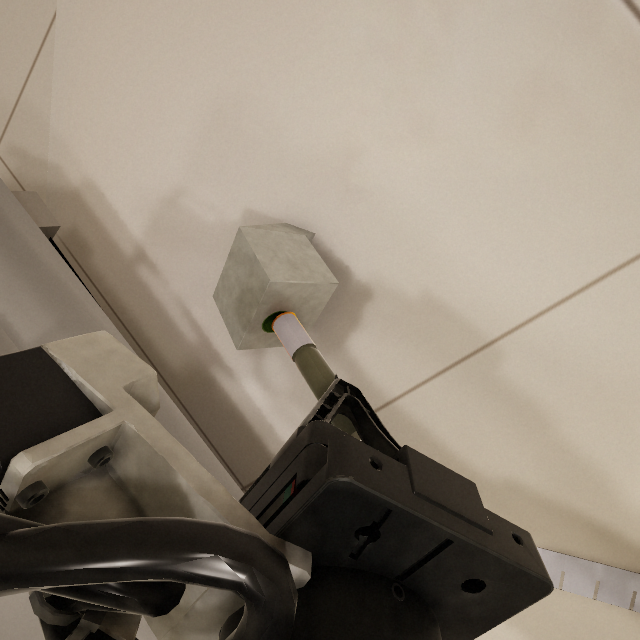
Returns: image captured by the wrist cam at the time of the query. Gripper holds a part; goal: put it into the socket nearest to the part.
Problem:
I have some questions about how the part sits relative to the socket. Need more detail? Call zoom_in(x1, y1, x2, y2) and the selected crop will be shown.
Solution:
zoom_in(220, 280, 350, 410)
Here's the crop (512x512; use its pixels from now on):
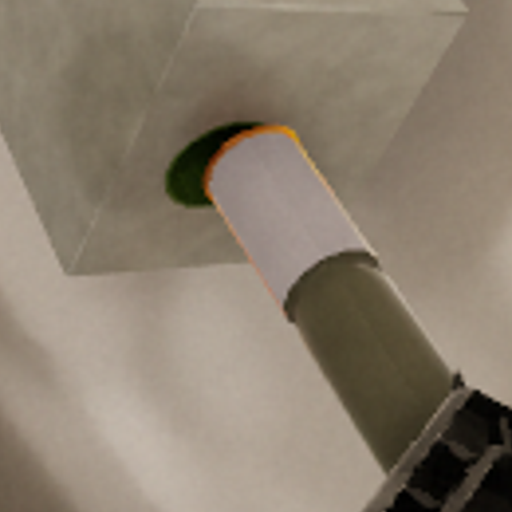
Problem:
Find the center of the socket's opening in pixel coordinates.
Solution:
[223, 165]
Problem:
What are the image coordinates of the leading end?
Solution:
[252, 166]
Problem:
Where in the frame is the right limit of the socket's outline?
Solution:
[274, 137]
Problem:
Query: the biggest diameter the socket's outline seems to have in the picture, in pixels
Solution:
117
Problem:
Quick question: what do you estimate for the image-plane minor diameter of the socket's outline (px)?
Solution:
67
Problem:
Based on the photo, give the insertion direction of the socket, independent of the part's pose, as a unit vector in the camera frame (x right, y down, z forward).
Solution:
[-0.45, -0.72, 0.53]
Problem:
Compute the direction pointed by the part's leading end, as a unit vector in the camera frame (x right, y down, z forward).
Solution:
[-0.48, -0.65, 0.59]
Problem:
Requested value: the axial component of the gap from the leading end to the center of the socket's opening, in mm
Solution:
3.9
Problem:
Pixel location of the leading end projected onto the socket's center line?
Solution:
[233, 183]
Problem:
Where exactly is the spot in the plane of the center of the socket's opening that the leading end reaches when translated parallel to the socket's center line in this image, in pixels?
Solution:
[241, 147]
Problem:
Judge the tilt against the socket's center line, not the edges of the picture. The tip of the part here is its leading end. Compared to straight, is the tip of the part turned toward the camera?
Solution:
No
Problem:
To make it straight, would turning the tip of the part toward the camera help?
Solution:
Yes
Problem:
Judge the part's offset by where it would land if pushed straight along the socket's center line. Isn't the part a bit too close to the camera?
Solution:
Yes
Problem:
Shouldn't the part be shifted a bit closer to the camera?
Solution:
No
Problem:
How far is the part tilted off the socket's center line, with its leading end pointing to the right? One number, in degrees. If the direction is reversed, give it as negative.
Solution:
-3
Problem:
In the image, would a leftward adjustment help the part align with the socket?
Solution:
Yes
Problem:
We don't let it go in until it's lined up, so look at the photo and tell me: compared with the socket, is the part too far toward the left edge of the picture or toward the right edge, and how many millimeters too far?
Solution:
Toward the right edge, 3.7 mm
